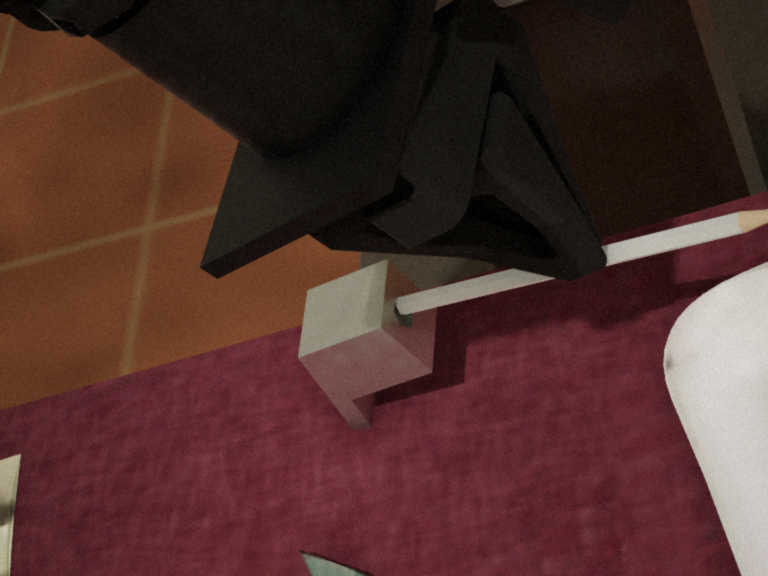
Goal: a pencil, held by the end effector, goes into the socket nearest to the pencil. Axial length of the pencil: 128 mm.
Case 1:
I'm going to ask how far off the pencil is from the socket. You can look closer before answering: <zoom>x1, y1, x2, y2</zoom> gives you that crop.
<zoom>350, 220, 490, 360</zoom>
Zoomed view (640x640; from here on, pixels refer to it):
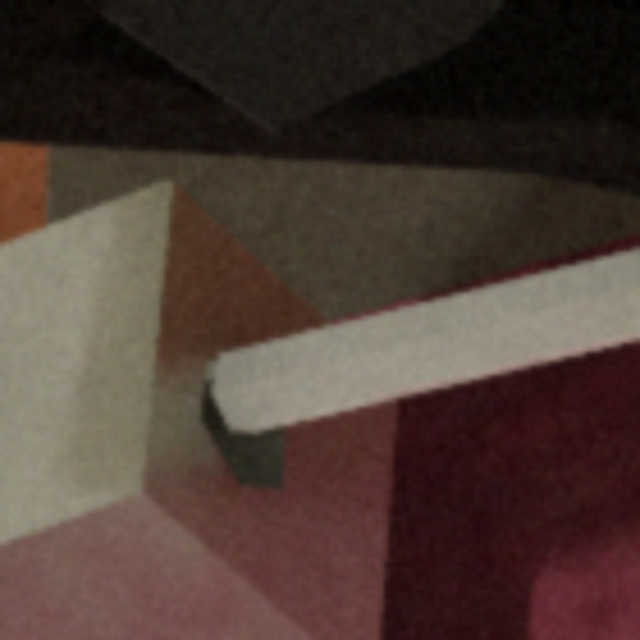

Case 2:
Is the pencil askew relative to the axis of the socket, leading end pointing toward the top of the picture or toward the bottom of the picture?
Up

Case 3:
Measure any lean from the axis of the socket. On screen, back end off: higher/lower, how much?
Lower, 5°

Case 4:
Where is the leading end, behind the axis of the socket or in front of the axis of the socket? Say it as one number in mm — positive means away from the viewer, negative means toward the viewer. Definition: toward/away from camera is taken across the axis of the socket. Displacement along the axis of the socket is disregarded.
-2.3

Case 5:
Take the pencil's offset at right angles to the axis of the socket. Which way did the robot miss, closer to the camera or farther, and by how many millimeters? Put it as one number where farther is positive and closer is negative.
-2.3 mm

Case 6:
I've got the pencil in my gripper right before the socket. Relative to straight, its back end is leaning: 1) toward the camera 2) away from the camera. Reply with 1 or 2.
1

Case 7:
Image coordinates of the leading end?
[237, 393]

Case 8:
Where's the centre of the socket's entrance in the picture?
[244, 424]

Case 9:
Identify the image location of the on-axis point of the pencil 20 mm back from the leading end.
[477, 334]

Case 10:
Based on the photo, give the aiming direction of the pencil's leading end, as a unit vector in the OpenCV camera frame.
[-0.79, 0.20, 0.57]

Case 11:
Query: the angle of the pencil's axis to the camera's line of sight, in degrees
56°

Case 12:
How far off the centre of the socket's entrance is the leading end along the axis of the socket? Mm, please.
1.7 mm

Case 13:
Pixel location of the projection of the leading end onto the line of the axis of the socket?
[264, 417]

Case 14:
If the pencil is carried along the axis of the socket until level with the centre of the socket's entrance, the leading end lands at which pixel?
[217, 400]

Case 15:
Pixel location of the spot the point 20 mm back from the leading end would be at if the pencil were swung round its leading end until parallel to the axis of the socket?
[478, 304]

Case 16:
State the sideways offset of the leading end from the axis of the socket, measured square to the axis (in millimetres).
3.2 mm
